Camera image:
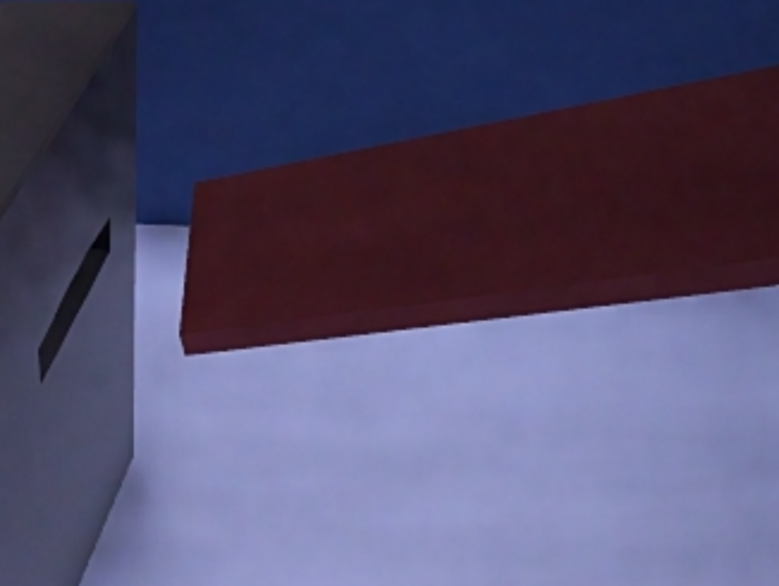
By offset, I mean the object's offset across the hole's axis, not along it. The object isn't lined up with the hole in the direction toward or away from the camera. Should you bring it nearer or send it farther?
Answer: Nearer
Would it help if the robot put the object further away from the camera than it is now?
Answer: No
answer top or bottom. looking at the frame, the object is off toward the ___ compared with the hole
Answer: top
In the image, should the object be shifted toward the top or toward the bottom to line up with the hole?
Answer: Toward the bottom
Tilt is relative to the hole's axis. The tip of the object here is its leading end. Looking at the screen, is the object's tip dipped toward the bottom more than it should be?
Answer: Yes
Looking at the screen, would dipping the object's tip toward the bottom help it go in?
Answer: No
